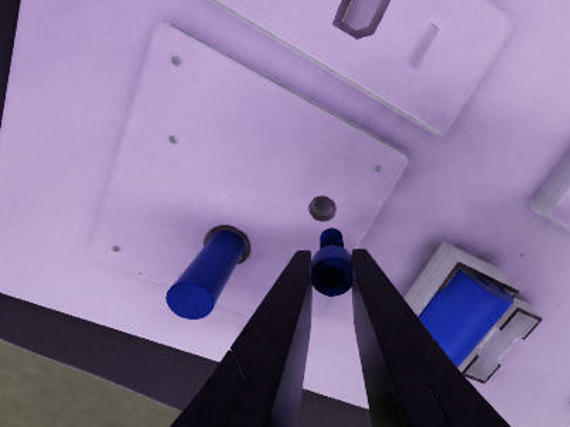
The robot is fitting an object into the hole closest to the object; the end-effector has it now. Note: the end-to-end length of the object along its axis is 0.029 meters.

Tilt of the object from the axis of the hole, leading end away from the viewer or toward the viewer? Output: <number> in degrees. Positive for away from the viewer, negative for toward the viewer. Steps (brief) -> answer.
If it were straight, the object would be seen about 26° from end-on
It's seen about 23° from end-on
Its rear end leans 26 - 23 = 3° toward the viewer, so its leading end points away from the viewer
Final answer: 3

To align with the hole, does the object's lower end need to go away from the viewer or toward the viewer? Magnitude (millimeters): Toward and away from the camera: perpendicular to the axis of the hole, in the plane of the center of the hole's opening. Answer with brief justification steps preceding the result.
Leading end at [331, 237], hole at [322, 209]
Gap along the axis ≈ 30.4 mm
Pushed straight in, it lands at [330, 208]
Its miss has a component of 0.6 px toward the viewer
Scale that way ≈ 2.01 px/mm
Offset = 0.6 / 2.01 = 0.3 mm
Final answer: Away, 0.3 mm

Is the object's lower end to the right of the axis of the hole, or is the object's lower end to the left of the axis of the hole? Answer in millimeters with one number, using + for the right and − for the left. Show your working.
Leading end at [331, 237], hole at [322, 209]
Gap along the axis ≈ 30.4 mm
Pushed straight in, it lands at [330, 208]
Its miss has a component of 8.5 px to the right
Scale that way ≈ 2.15 px/mm
Offset = 8.5 / 2.15 = 4.0 mm
Final answer: 4.0

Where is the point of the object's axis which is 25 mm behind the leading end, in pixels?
[331, 271]

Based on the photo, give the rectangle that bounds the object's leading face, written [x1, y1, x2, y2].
[320, 227, 342, 247]

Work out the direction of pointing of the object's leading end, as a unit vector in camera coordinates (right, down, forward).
[-0.06, -0.31, 0.95]

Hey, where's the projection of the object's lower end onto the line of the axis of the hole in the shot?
[320, 238]

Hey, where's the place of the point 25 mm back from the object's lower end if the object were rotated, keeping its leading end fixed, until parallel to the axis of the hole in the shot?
[332, 275]

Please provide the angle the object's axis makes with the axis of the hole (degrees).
3 deg
